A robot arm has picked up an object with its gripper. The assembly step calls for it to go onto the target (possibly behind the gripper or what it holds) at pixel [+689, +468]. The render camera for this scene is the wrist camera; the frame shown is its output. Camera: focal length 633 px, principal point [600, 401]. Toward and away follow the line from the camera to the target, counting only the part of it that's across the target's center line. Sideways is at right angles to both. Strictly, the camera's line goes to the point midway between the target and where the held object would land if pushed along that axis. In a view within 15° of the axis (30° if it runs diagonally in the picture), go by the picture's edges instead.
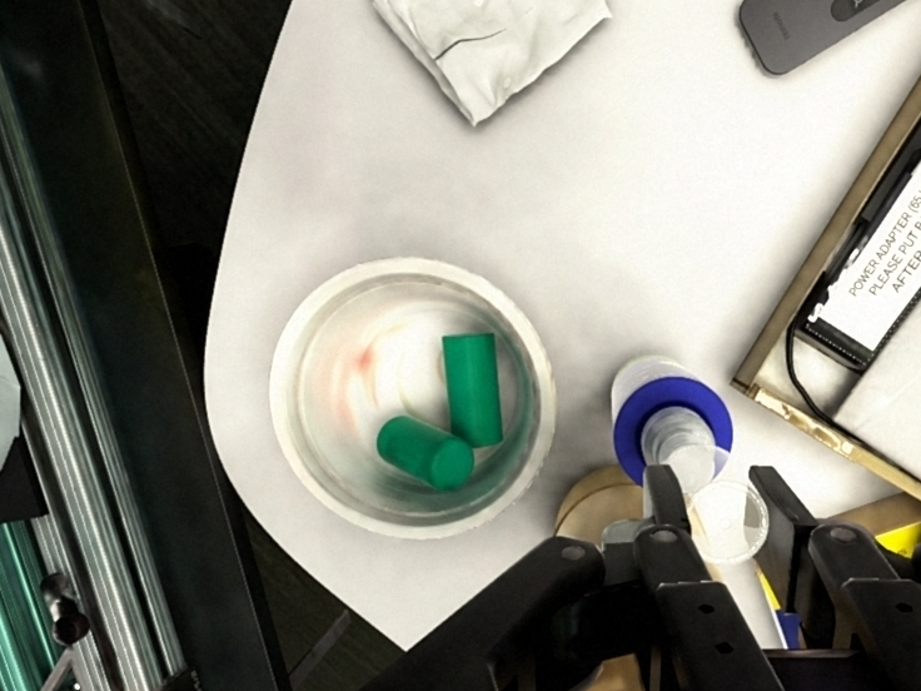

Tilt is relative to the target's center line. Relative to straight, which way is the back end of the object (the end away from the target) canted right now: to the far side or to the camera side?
Camera side

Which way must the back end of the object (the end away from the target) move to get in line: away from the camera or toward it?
Away from the camera

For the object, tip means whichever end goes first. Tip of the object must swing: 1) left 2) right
2

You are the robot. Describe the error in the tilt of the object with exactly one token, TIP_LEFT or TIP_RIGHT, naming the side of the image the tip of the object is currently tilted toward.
TIP_LEFT

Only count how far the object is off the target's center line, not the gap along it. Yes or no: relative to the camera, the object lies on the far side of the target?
No

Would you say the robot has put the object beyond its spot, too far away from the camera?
No
